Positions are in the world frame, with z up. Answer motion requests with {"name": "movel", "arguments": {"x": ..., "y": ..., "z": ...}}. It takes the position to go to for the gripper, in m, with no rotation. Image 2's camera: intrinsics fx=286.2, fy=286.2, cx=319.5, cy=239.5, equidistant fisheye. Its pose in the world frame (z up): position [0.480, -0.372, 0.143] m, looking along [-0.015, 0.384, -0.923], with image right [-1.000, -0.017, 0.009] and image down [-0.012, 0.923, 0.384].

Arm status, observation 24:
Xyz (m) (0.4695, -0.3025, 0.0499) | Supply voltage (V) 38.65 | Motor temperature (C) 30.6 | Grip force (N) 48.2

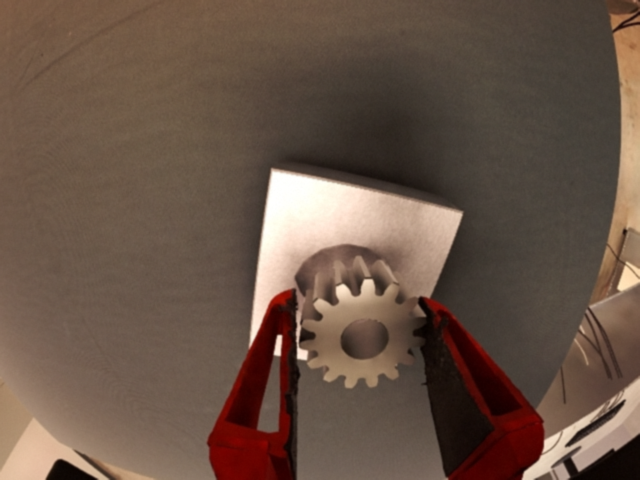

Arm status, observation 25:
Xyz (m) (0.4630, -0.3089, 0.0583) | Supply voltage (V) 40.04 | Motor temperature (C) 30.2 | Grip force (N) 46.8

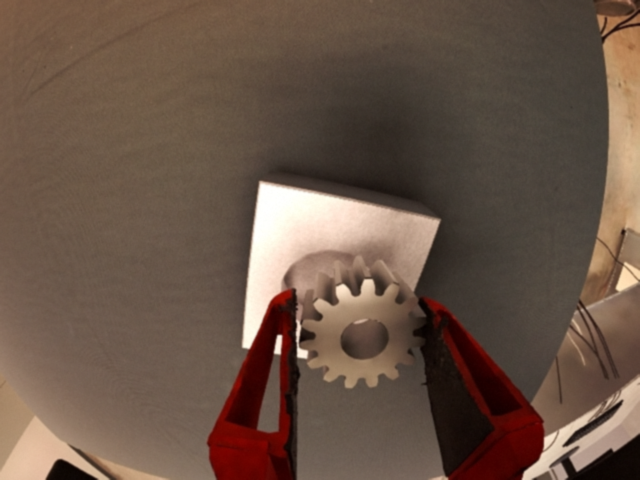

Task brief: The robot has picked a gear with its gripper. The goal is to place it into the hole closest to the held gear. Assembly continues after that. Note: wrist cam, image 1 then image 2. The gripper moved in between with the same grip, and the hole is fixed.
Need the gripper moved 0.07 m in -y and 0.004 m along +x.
{"name": "movel", "arguments": {"x": 0.4670, "y": -0.3789, "z": 0.0583}}
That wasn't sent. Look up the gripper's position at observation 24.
(0.4695, -0.3025, 0.0499)
